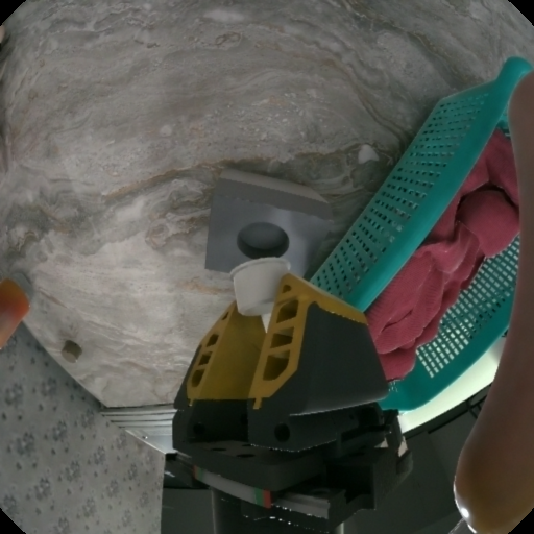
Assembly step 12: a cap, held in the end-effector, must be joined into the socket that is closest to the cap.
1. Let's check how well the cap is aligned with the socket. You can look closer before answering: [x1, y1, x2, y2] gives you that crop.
[180, 140, 390, 350]
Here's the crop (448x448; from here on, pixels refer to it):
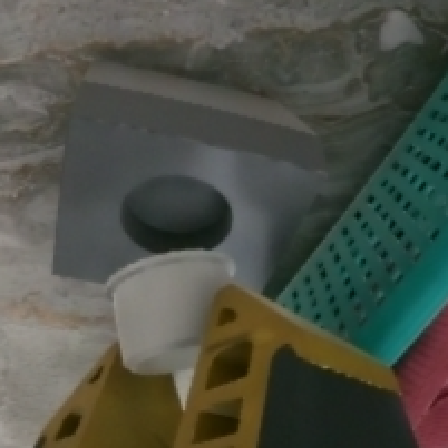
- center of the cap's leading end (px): (169, 278)
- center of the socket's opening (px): (176, 219)
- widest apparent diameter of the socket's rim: 113 px
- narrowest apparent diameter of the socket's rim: 82 px
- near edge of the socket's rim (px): (179, 175)
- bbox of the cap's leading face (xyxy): [104, 249, 233, 302]
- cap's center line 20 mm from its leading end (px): (186, 355)
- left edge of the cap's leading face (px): (104, 290)
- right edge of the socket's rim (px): (232, 223)
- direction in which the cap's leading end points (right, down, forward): [-0.20, -0.91, 0.36]
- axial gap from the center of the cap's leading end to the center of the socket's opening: 39 mm
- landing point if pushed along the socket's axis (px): (177, 179)
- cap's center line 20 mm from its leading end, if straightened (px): (164, 346)
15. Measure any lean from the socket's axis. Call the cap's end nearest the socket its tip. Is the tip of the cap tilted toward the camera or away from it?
toward
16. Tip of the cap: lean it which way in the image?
Right
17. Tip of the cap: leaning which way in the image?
Left
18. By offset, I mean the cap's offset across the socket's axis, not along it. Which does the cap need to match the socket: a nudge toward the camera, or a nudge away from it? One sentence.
It needs a nudge away from the camera.
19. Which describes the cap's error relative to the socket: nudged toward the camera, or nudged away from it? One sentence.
It's nudged toward the camera.
